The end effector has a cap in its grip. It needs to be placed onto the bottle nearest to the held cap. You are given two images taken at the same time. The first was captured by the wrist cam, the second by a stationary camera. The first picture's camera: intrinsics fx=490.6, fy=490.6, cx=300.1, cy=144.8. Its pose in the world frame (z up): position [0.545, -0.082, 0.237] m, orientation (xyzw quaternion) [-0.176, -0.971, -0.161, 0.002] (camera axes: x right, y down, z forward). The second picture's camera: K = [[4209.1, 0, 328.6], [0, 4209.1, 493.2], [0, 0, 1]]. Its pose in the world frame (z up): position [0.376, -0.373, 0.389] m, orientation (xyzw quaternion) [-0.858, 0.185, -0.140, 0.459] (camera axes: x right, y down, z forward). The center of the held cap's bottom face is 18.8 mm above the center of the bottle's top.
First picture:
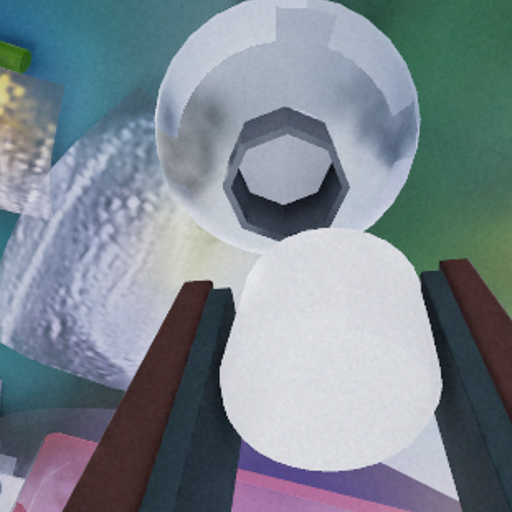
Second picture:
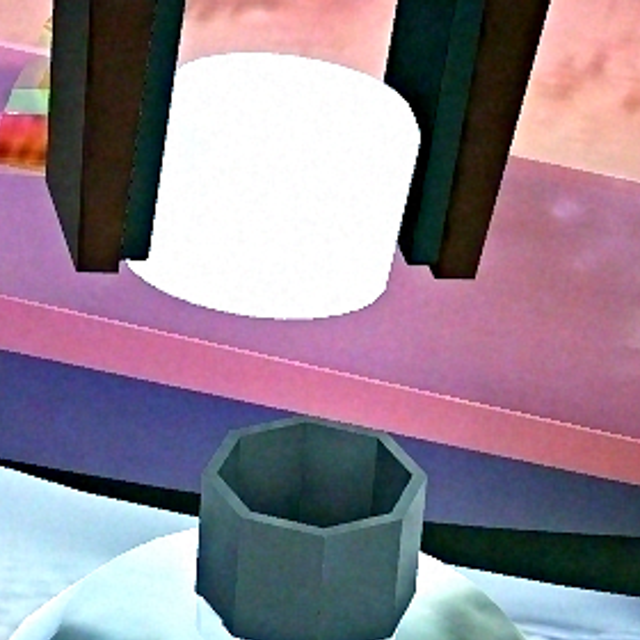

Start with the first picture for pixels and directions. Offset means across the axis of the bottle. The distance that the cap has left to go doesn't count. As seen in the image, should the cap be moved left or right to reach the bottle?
Left
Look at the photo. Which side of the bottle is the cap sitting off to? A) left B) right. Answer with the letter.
B
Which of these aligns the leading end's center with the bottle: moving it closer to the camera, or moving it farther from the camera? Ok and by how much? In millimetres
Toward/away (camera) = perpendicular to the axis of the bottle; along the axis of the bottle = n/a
13 mm closer
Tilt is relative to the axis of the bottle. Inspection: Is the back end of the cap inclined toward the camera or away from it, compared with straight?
The back end is inclined 5° away from the camera.
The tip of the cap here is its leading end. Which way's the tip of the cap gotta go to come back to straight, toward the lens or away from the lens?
Away
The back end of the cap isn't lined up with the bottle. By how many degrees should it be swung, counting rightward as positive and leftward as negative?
+5°
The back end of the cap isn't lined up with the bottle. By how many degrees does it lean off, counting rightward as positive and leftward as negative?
-5°
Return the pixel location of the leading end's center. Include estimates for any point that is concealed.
(331, 302)
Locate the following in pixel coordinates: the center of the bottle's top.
(287, 187)
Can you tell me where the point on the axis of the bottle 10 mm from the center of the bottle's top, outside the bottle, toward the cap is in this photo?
(289, 210)
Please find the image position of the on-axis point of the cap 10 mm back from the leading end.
(334, 353)
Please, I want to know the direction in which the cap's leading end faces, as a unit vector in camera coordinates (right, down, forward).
[0.02, -0.41, 0.91]
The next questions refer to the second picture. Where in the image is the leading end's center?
(255, 261)
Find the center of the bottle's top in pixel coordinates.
(314, 474)
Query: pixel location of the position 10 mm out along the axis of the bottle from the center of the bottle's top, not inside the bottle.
(320, 393)
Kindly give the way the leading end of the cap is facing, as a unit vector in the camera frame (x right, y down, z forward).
[-0.14, 0.89, 0.44]
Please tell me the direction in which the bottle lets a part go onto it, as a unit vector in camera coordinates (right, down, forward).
[-0.07, 0.84, 0.54]
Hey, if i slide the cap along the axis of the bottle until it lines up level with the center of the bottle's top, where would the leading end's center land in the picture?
(244, 414)
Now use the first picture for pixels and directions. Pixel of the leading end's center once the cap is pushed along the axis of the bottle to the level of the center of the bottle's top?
(320, 242)
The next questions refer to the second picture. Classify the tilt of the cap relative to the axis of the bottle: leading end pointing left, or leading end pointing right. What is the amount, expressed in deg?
4 degrees left
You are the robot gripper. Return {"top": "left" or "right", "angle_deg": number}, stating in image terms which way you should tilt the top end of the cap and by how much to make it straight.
{"top": "left", "angle_deg": 4}
